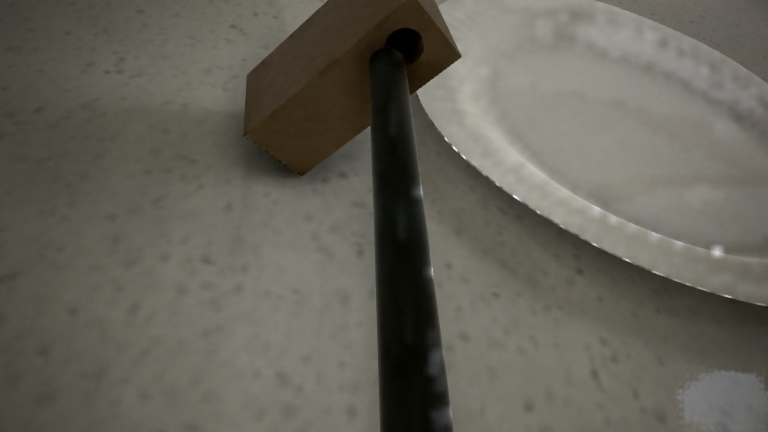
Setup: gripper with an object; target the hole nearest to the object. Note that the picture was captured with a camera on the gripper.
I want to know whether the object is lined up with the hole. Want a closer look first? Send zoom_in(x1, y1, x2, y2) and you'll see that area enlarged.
zoom_in(330, 0, 490, 160)
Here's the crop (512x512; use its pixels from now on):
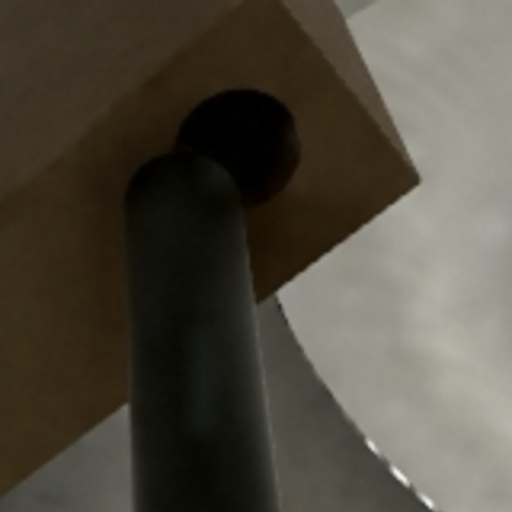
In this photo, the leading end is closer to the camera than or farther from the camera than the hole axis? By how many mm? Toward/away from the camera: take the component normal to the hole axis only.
1 mm farther
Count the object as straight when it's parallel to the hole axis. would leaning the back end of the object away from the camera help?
yes
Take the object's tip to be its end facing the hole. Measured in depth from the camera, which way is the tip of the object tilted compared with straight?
Away from the camera
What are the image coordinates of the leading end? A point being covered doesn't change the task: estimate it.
[182, 205]
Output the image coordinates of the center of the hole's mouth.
[238, 151]
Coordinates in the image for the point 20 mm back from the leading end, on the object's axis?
[191, 339]
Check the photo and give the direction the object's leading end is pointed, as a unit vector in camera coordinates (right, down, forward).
[-0.03, -0.72, 0.69]
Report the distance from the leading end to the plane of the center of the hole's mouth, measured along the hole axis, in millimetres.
3
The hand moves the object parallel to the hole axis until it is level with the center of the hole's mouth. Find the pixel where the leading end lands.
[177, 186]
